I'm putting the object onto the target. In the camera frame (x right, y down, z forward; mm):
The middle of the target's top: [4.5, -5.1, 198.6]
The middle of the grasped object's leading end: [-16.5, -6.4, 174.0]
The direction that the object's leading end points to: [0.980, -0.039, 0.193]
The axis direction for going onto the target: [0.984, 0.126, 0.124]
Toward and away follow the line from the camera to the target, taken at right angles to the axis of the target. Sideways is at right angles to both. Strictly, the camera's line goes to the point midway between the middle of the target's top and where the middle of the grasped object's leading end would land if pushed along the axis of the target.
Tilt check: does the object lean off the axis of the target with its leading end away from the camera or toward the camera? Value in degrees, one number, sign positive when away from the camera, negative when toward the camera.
4
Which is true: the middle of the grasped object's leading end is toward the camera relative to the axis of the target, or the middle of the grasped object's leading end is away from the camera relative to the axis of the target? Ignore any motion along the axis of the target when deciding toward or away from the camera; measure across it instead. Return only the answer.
toward
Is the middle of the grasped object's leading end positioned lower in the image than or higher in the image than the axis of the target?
lower
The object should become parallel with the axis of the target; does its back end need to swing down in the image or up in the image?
up
